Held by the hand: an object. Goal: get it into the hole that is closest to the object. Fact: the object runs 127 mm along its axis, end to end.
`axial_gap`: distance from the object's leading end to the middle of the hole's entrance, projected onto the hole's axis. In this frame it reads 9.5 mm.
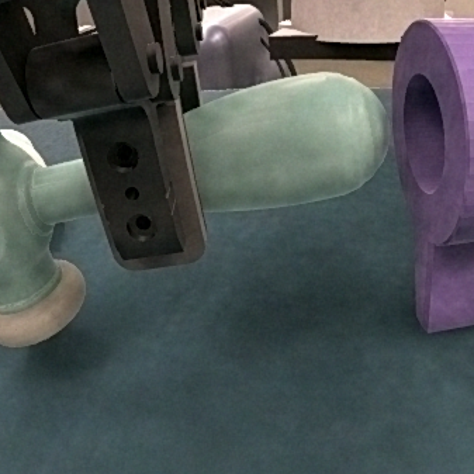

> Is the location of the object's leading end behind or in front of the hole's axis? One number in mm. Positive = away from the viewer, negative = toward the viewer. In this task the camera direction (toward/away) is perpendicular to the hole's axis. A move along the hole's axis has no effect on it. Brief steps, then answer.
Leading end at (388, 122), hole at (422, 133)
Gap along the axis ≈ 9.5 mm
Pushed straight in, it lands at (424, 120)
Its miss has a component of 3.6 px toward the viewer
Scale that way ≈ 1.24 px/mm
Offset = 3.6 / 1.24 = 2.9 mm
Answer: -2.9
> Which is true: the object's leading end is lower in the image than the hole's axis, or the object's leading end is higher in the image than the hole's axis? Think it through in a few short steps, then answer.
Leading end at (388, 122), hole at (422, 133)
Gap along the axis ≈ 9.5 mm
Pushed straight in, it lands at (424, 120)
Its miss has a component of 12.8 px toward the top of the picture
Scale that way ≈ 3.93 px/mm
Offset = 12.8 / 3.93 = 3.3 mm
Answer: Higher
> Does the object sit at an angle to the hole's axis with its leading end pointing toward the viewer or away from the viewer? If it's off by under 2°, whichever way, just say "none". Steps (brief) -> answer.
If it were straight, the object would be seen about 75° from end-on
It's seen about 79° from end-on
Its tail end leans 79 - 75 = 4° away from the viewer, so its leading end points toward the viewer
Answer: Toward
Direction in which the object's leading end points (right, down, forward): [0.98, -0.20, 0.08]
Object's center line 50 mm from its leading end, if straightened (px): (182, 145)
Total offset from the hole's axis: 4.4 mm
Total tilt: 6°
